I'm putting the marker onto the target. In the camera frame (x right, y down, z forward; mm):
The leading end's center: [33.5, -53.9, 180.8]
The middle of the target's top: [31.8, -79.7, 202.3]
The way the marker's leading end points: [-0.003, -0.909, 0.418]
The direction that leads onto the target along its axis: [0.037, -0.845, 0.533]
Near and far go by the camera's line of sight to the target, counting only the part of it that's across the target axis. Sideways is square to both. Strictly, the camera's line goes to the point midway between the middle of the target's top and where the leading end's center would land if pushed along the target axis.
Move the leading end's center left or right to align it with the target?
left
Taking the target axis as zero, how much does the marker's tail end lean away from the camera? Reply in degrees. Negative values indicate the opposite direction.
8
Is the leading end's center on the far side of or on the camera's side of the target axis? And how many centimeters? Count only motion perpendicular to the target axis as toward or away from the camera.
camera's side, 0.4 cm
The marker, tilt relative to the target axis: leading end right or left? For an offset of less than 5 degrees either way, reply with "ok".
ok
